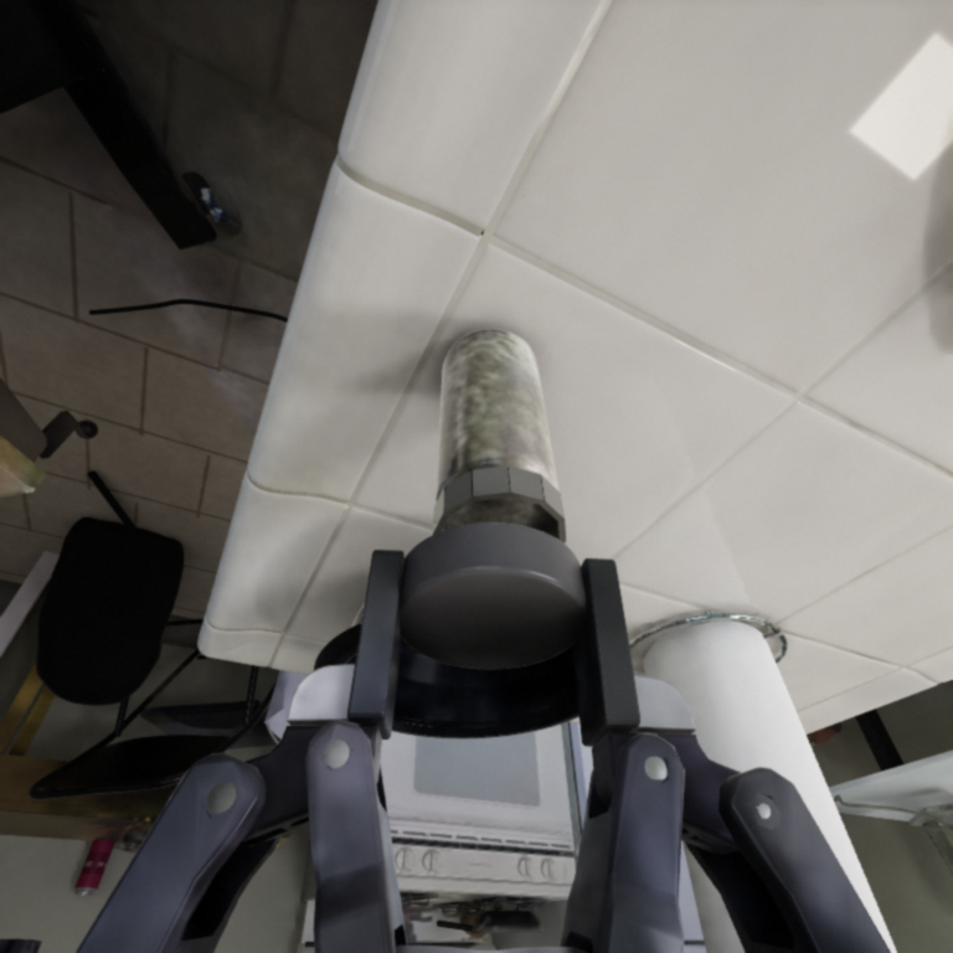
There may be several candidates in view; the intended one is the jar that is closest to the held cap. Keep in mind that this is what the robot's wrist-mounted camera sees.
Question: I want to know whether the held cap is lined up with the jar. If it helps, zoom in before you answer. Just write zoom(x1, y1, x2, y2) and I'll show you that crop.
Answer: zoom(310, 360, 640, 690)
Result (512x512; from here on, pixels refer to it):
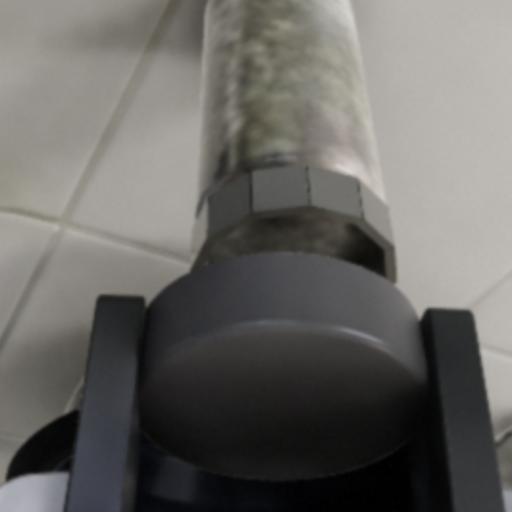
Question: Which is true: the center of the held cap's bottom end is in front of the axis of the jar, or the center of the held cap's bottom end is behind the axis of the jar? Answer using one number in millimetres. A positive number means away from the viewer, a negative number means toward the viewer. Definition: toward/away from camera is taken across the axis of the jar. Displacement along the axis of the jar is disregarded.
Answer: -12.3
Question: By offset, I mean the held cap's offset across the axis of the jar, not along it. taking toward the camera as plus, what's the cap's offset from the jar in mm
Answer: +12.3 mm
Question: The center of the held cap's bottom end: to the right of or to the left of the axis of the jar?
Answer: Left
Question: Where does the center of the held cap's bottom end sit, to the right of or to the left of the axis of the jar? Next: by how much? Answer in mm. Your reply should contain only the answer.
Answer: Left, 3.2 mm
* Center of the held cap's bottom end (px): (279, 341)
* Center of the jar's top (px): (294, 277)
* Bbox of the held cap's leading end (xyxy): [138, 250, 420, 413]
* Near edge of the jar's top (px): (291, 207)
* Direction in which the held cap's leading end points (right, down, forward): [0.00, -0.71, 0.71]
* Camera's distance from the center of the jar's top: 16.0 cm
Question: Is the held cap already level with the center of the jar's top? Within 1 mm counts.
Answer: No
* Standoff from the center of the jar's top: 22.2 mm
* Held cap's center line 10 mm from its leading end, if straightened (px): (281, 397)
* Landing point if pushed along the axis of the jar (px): (275, 236)
